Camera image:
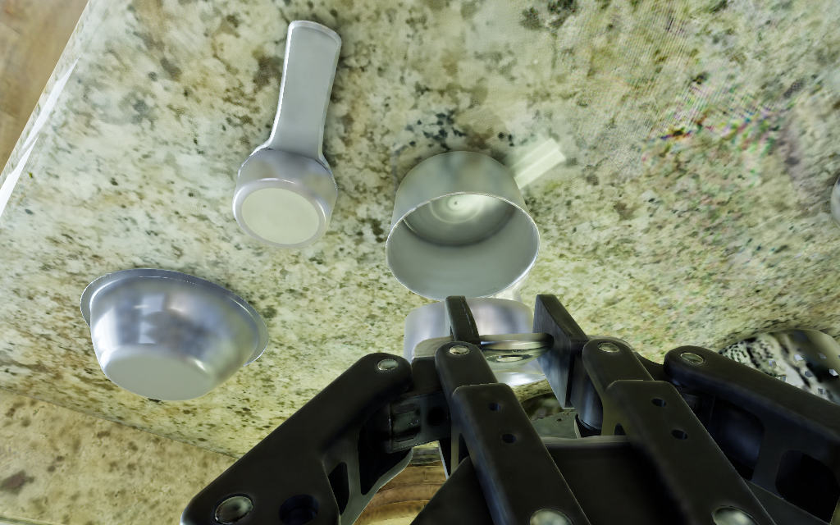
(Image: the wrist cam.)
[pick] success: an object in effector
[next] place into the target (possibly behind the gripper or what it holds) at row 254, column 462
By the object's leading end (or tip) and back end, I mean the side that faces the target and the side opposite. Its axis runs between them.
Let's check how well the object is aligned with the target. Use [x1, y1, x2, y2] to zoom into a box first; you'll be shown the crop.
[330, 180, 630, 480]
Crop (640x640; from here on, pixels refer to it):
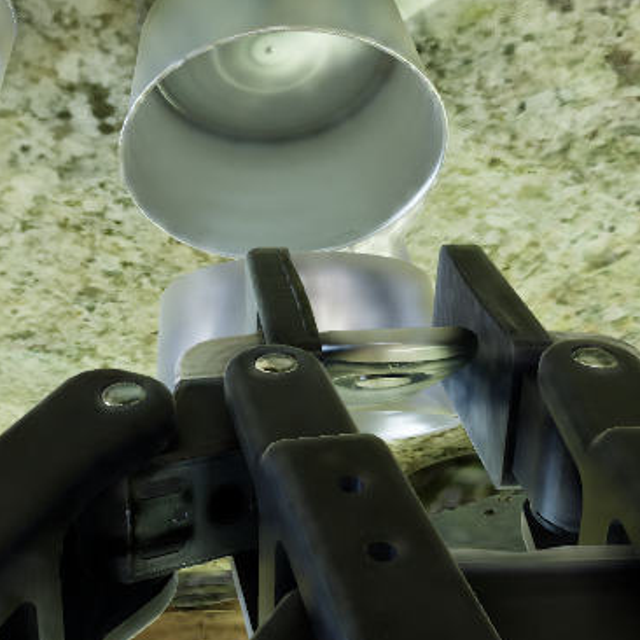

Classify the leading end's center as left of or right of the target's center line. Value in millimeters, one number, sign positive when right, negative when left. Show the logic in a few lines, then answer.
Leading end at [294, 287], target at [283, 158]
Gap along the axis ≈ 35.5 mm
Pushed straight in, it lands at [281, 182]
Its miss has a component of 3.9 px left
Scale that way ≈ 3.76 px/mm
Offset = 3.9 / 3.76 = 1.0 mm
Answer: -1.0

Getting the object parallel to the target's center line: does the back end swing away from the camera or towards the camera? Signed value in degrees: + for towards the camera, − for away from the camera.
+23

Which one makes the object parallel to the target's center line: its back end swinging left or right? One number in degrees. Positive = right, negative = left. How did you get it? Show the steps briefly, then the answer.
Leading end at [294, 287]
10 mm back along its center line: [297, 327]
If it were straight, that would be at [297, 320]
The difference has a component of 1.6 px left
At about 4.17 px/mm, that's 1.6 / 4.17 = 0.4 mm
Its back end leans asin(0.4 / 10) = 2° that way, so its leading end points right
Answer: +2

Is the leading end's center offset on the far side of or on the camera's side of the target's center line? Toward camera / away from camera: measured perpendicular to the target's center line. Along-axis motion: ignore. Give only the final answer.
Far side

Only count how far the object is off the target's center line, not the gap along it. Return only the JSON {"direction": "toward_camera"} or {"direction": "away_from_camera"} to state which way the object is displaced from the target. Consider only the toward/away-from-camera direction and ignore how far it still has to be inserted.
{"direction": "away_from_camera"}

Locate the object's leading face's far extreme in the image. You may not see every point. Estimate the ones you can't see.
[299, 316]

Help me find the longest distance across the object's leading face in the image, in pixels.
269 px

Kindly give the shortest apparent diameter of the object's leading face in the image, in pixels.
66 px

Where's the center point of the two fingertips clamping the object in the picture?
[360, 301]

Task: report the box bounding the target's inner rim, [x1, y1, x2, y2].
[124, 34, 443, 258]

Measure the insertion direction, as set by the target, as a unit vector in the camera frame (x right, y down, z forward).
[-0.02, -0.72, 0.69]

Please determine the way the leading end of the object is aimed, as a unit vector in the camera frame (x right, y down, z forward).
[-0.04, -0.93, 0.35]
